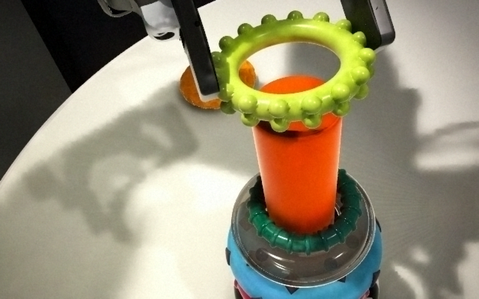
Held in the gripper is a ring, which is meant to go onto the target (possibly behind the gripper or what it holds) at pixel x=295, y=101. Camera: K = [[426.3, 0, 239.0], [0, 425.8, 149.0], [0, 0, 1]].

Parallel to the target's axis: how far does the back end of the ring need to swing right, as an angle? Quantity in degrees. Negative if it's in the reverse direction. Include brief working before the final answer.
Leading end at (289, 80)
10 mm back along its center line: (288, 60)
If it were straight, that would be at (288, 60)
The difference has a component of 0.3 px left
At about 2.48 px/mm, that's 0.3 / 2.48 = 0.1 mm
Its back end leans asin(0.1 / 10) = 1° that way, so its leading end points right
So: +1
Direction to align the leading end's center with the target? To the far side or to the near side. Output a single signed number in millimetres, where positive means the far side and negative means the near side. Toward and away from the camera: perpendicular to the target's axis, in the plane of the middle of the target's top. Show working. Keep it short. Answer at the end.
Leading end at (289, 80), target at (295, 101)
Gap along the axis ≈ 8.4 mm
Pushed straight on, it lands at (290, 95)
Its miss has a component of 6.9 px to the far side
Scale that way ≈ 1.54 px/mm
Offset = 6.9 / 1.54 = 4.5 mm
So: -4.5
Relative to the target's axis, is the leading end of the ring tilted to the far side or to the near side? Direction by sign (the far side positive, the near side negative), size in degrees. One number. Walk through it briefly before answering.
If it were straight, the ring would be seen about 51° from end-on
It's seen about 53° from end-on
Its back end leans 53 - 51 = 2° to the far side, so its leading end points to the near side
So: -2
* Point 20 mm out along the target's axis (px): (293, 64)
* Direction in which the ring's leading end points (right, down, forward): [0.15, 0.69, 0.71]
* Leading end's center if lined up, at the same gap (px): (294, 86)
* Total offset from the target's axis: 4.8 mm
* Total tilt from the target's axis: 2 degrees
